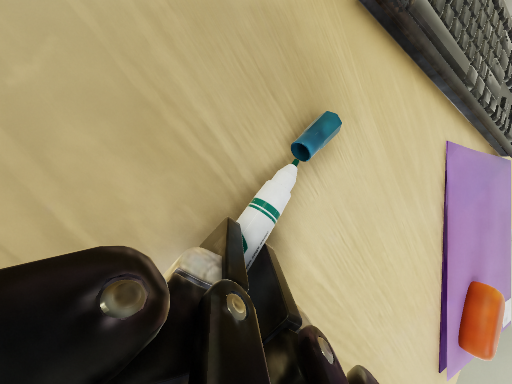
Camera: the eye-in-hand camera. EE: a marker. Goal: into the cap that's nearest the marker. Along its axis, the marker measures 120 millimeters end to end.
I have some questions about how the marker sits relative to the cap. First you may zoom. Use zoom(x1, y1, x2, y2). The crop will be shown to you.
zoom(250, 110, 350, 210)
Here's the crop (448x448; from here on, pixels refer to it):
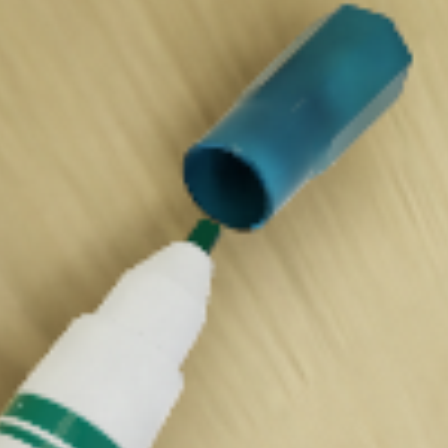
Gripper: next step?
Swing the marker's back end 10° toward the top of the picture, pivoting on its leading end. Move the marker 2.3 mm toward the top of the picture. Then push it straight in.
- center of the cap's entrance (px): (224, 189)
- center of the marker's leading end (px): (215, 222)
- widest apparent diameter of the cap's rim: 96 px
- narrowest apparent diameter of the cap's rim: 63 px
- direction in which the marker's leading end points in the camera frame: [0.55, -0.77, 0.33]
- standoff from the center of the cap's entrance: 3.6 mm
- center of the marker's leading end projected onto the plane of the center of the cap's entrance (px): (231, 206)
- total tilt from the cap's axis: 10°
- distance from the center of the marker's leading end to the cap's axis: 2.8 mm
